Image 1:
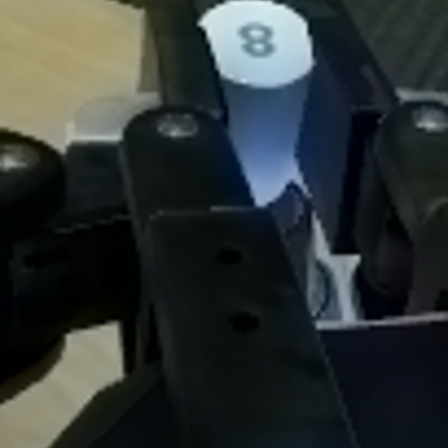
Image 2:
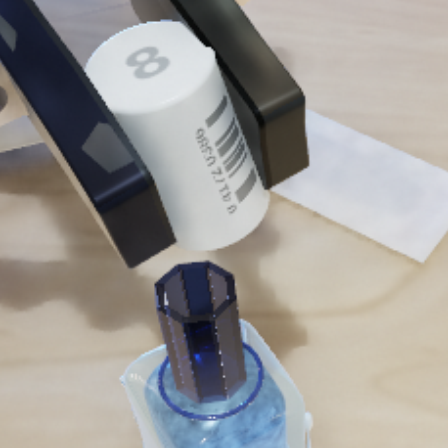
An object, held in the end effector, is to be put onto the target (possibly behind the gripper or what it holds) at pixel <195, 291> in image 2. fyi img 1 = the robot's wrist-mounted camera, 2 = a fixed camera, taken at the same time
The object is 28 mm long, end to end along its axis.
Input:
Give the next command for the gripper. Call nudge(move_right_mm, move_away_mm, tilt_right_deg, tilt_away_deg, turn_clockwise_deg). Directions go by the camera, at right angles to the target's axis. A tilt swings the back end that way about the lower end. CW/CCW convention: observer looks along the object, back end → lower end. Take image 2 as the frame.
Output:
nudge(-4.6, -3.6, 12, 2, 0)
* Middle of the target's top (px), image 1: [271, 209]
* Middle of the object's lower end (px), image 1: [232, 165]
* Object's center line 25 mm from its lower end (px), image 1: [255, 52]
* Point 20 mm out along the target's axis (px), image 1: [265, 129]
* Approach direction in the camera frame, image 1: [0.19, 0.74, 0.64]
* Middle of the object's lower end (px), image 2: [212, 206]
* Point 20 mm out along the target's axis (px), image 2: [179, 202]
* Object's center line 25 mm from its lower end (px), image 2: [153, 78]
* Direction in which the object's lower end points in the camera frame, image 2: [0.10, 0.54, 0.84]
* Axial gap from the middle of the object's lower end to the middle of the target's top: 15 mm
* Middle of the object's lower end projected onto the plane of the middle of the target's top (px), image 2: [221, 270]
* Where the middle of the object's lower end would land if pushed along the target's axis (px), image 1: [239, 222]
